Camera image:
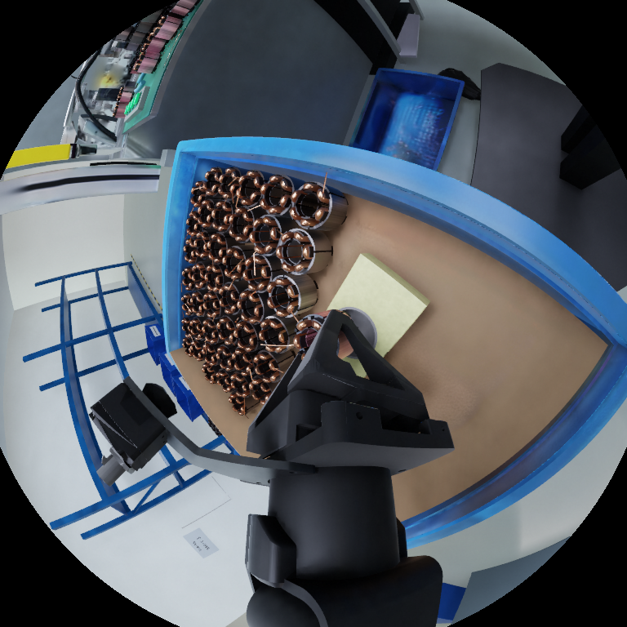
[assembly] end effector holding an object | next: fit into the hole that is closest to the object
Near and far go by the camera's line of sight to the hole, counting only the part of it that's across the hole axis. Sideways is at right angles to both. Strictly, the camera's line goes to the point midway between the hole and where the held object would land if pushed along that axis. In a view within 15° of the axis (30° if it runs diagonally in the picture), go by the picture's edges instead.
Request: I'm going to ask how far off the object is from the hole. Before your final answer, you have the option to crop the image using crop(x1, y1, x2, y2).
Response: crop(270, 240, 410, 380)
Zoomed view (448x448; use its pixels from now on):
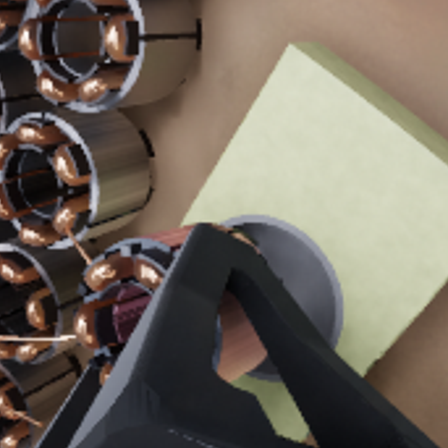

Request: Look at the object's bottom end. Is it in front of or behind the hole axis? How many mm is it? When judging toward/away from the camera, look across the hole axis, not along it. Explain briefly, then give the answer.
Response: Leading end at (222, 296), hole at (261, 300)
Gap along the axis ≈ 7.2 mm
Pushed straight in, it lands at (237, 287)
Its miss has a component of 13.5 px away from the viewer
Scale that way ≈ 3.38 px/mm
Offset = 13.5 / 3.38 = 4.0 mm
So: behind, 4.0 mm

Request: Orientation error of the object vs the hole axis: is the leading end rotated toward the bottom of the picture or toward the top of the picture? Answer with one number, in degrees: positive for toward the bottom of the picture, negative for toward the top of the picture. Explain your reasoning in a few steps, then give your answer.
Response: Leading end at (222, 296)
30 mm back along its center line: (142, 327)
If it were straight, that would be at (151, 340)
The difference has a component of 15.2 px toward the top of the picture
At about 4.78 px/mm, that's 15.2 / 4.78 = 3.2 mm
Its tail end leans asin(3.2 / 30) = 6° that way, so its leading end points toward the bottom of the picture
So: 6

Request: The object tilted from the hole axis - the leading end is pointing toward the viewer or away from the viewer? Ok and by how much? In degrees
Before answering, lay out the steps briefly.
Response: Leading end at (222, 296)
30 mm back along its center line: (142, 327)
If it were straight, that would be at (151, 340)
The difference has a component of 1.0 px away from the viewer
At about 3.56 px/mm, that's 1.0 / 3.56 = 0.3 mm
Its tail end leans asin(0.3 / 30) = 1° that way, so its leading end points toward the viewer
So: toward, 1°

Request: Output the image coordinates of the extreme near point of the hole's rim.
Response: (321, 262)

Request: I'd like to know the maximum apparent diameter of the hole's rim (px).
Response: 159 px

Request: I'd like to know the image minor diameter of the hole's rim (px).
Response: 133 px

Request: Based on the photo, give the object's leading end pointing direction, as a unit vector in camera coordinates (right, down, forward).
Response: [0.64, -0.15, 0.75]
